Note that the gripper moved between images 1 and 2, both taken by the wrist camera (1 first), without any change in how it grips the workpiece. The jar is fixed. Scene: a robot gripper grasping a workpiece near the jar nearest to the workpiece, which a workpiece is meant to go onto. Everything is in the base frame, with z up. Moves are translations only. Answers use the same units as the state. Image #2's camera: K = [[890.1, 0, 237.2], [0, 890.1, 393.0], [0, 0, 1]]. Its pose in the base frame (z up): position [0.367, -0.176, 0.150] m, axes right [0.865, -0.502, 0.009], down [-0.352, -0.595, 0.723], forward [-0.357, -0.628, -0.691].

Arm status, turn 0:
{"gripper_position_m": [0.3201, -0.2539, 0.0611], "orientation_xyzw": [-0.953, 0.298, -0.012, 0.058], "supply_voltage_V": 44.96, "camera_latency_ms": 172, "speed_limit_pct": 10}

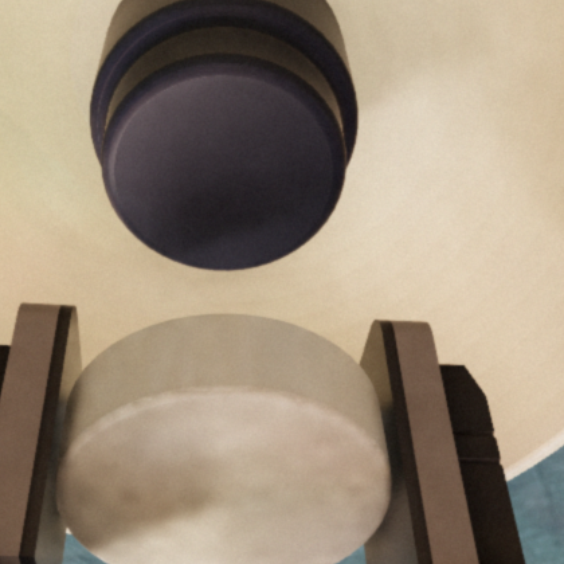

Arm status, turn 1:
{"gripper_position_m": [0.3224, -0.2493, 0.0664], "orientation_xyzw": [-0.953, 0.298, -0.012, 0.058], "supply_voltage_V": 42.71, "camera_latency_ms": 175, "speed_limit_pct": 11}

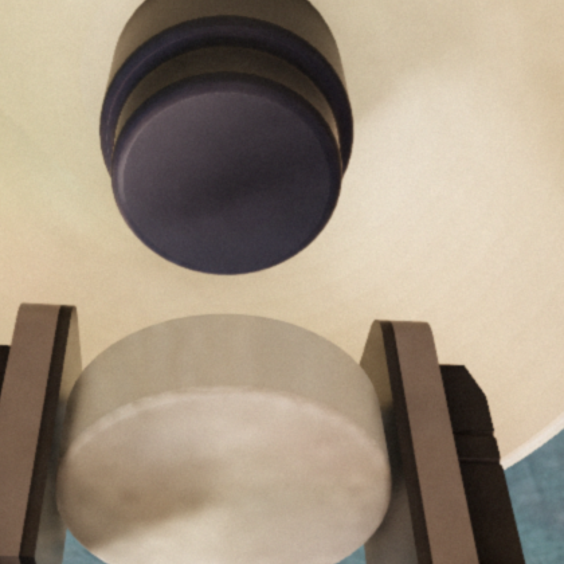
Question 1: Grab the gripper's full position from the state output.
[0.3224, -0.2493, 0.0664]
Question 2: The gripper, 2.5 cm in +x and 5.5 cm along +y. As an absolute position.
[0.3474, -0.1943, 0.0664]
